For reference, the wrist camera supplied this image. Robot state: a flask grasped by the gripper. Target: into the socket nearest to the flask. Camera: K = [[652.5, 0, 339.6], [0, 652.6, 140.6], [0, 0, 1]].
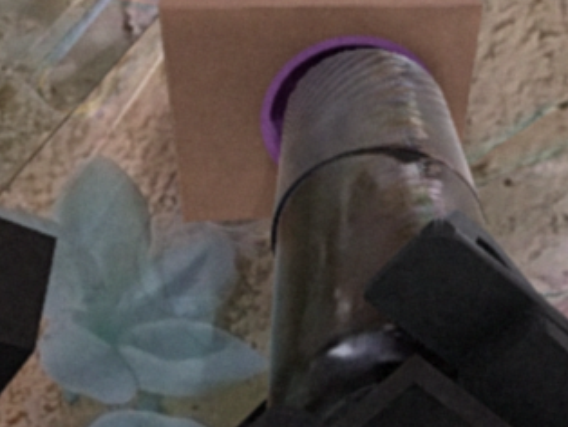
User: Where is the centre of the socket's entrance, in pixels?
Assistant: (351, 120)

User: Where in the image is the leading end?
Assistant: (366, 126)

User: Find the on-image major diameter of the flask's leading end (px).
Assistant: 164

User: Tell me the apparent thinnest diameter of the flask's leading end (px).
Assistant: 146

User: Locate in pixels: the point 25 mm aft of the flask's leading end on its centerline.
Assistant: (369, 150)

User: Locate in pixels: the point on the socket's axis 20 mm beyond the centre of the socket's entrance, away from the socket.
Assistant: (357, 141)

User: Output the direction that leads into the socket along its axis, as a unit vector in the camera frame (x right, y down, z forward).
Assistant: [-0.12, -0.52, 0.85]

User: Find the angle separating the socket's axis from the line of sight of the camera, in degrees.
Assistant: 31

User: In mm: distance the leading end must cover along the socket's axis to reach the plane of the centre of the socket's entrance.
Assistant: 7.9 mm

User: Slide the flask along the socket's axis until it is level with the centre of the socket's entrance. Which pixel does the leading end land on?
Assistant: (363, 118)

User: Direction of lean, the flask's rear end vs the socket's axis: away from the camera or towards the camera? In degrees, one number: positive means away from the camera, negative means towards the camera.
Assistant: -6

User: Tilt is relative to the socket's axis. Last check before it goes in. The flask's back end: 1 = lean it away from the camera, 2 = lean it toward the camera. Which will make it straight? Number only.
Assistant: 1

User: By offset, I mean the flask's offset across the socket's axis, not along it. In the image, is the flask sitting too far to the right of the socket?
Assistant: Yes

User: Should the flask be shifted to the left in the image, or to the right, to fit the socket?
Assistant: It should be shifted to the left.

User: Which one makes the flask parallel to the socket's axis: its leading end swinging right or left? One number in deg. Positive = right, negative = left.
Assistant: -5

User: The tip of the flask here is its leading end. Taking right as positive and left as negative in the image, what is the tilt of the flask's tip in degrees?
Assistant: 5°

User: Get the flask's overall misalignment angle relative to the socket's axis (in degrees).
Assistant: 7
